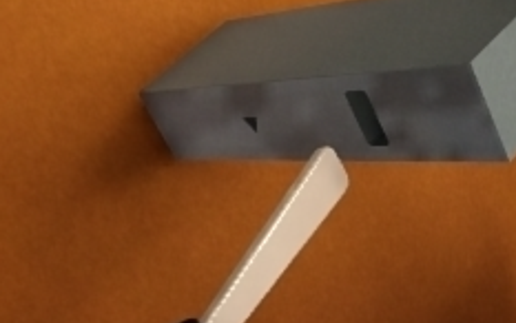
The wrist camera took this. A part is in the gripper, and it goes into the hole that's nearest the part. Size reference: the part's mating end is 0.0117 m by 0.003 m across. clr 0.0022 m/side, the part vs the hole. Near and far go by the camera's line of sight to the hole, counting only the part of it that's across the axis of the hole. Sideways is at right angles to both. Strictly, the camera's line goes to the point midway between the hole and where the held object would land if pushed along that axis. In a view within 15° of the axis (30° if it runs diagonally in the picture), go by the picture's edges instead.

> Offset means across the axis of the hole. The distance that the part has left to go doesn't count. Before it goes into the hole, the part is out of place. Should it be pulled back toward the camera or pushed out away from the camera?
Pushed out

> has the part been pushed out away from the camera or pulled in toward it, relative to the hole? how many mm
pulled in toward the camera, 10.2 mm

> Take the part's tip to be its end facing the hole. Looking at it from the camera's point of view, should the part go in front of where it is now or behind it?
behind

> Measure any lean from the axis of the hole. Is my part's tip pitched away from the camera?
Yes.

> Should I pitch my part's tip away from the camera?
No.

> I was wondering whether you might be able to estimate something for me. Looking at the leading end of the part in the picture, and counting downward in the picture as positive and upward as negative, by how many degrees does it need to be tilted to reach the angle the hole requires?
+7°

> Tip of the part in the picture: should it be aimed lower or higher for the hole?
lower

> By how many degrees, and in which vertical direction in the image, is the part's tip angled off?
7° up
